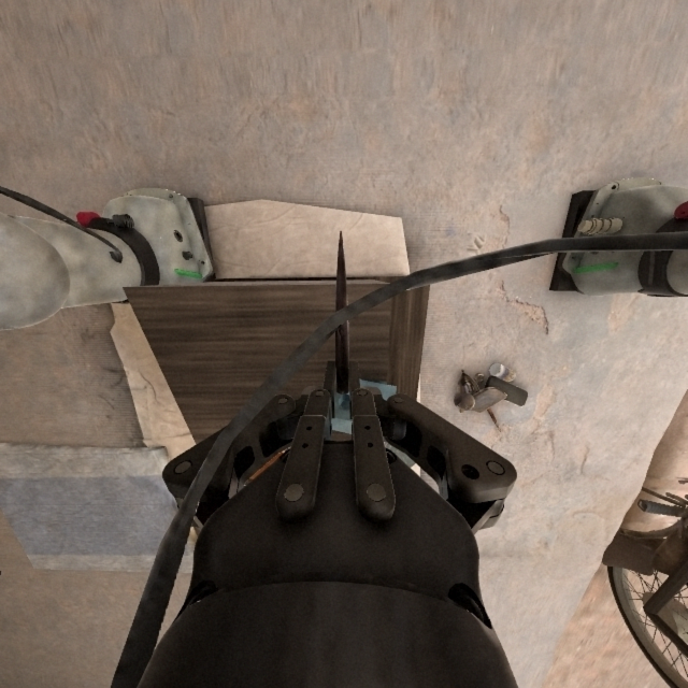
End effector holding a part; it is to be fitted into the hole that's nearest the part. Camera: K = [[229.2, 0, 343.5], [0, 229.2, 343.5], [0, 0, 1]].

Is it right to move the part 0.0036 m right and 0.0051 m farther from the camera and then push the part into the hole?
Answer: Not yet. Swing the part's back end 19 degrees closer to the camera, pivoting on its leading end. Then make that move, and slide it straight in.

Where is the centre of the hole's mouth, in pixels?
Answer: x=347, y=401

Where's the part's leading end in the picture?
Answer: x=342, y=389

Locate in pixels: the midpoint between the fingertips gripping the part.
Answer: x=342, y=372

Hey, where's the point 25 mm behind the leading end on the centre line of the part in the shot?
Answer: x=342, y=361

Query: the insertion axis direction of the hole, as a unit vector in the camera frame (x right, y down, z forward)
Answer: [0.01, 0.68, 0.73]

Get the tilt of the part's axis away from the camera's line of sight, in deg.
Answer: 50

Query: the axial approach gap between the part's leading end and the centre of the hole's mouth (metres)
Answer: 0.0269

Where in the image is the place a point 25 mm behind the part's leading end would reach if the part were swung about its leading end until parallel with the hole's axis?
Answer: x=342, y=369

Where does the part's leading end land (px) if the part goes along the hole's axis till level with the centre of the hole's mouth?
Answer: x=343, y=407
